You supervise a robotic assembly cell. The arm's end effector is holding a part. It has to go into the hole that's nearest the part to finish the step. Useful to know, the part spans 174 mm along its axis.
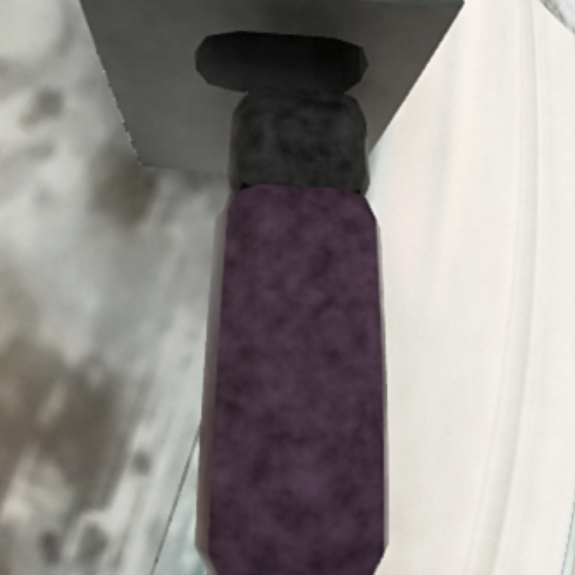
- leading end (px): (298, 101)
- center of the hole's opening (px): (280, 67)
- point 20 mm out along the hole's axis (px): (275, 220)
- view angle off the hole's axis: 60.9°
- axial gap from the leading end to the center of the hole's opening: 1.2 mm
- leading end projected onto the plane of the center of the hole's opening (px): (298, 93)

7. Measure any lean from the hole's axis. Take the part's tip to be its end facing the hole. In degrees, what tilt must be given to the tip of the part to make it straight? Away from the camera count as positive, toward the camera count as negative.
-7.3°

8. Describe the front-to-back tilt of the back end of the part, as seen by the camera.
Leaning toward the camera

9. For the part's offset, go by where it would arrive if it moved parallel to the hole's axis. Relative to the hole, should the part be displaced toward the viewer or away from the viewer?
Toward the viewer

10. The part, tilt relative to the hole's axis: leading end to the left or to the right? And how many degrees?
0.0°
